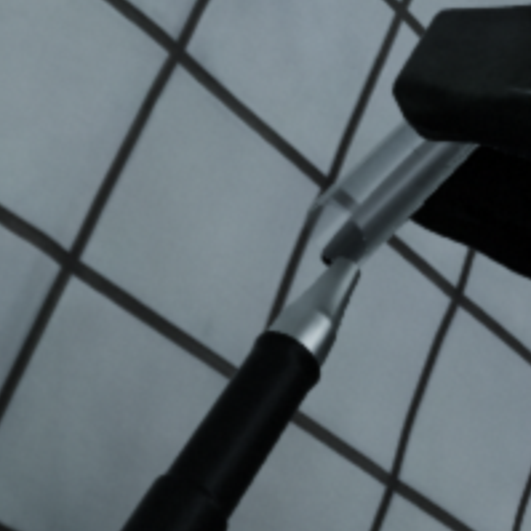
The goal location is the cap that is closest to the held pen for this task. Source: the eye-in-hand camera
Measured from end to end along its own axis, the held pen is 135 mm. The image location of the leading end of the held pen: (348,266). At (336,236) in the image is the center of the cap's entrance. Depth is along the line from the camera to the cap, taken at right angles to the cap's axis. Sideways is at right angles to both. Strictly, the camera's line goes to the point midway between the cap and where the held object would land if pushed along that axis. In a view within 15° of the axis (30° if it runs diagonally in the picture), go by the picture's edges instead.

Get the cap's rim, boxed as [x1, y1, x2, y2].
[307, 205, 366, 266]

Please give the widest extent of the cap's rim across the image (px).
72 px

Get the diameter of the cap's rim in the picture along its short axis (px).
43 px

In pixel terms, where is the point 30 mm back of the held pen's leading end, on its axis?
(223,456)

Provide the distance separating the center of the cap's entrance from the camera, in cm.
19.2 cm

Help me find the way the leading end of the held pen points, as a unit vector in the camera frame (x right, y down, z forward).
[0.47, -0.52, 0.71]

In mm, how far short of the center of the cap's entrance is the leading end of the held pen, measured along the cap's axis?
3.4 mm

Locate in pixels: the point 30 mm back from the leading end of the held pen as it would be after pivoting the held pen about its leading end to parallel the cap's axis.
(192,427)

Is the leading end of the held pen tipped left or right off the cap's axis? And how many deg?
Left, 9°

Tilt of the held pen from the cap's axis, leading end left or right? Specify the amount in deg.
Left, 9°

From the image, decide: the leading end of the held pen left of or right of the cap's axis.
Right

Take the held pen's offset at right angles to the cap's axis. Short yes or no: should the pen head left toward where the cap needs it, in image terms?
Yes
